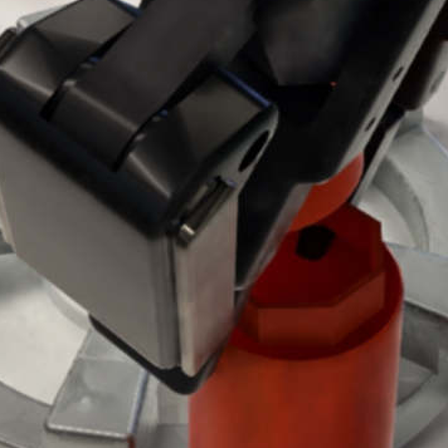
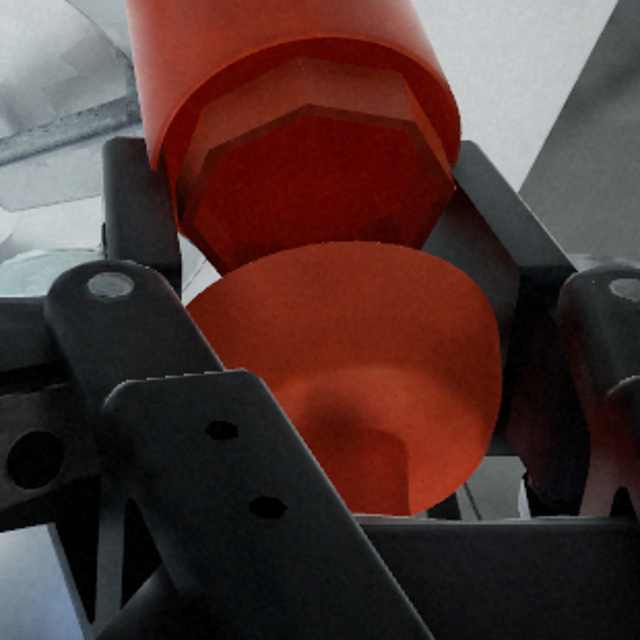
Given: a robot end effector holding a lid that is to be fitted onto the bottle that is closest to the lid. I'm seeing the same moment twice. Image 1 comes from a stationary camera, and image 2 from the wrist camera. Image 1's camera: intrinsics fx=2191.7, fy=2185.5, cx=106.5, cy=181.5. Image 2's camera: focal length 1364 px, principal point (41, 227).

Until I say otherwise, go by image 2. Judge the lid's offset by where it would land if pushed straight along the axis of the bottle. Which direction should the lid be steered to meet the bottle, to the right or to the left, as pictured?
It should be steered to the right.
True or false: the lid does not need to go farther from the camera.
True
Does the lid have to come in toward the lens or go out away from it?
in
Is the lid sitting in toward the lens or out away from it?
out
